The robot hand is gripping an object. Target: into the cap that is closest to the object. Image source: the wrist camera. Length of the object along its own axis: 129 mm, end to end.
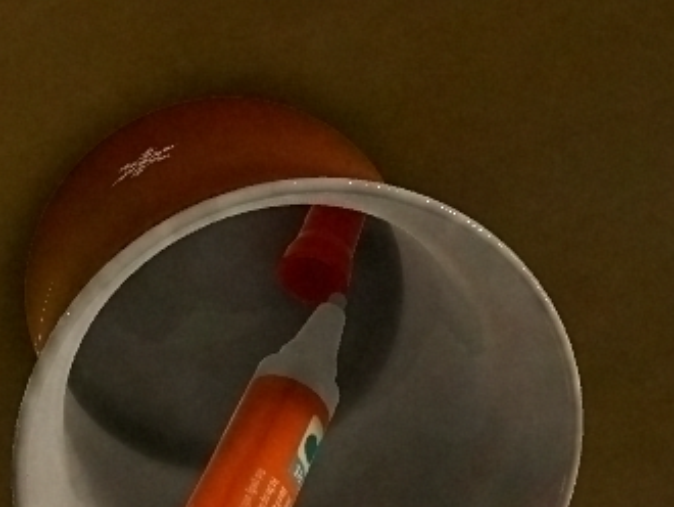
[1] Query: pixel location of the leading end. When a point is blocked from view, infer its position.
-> (339, 296)

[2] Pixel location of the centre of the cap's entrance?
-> (312, 279)

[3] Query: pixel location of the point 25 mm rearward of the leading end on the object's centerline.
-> (297, 385)

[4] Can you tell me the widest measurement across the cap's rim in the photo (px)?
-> 60

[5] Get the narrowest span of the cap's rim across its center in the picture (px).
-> 40

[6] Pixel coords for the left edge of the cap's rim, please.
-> (283, 268)

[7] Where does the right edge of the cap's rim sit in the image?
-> (340, 290)

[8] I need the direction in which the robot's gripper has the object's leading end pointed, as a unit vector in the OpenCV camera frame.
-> [0.37, -0.64, 0.67]

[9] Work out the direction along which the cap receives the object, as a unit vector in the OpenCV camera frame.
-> [0.31, -0.68, 0.66]

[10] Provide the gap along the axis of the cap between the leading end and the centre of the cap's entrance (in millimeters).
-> 4.4

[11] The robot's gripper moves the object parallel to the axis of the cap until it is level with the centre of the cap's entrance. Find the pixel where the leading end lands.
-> (344, 281)

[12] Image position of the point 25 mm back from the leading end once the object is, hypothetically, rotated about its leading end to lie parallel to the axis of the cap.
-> (304, 389)

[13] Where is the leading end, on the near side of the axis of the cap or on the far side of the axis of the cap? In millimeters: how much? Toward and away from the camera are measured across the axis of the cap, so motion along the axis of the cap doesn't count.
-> 2.9 mm to the near side

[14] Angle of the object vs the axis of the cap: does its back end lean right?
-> no

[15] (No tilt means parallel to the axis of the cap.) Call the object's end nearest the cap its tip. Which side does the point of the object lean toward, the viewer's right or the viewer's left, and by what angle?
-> The viewer's right, 4°
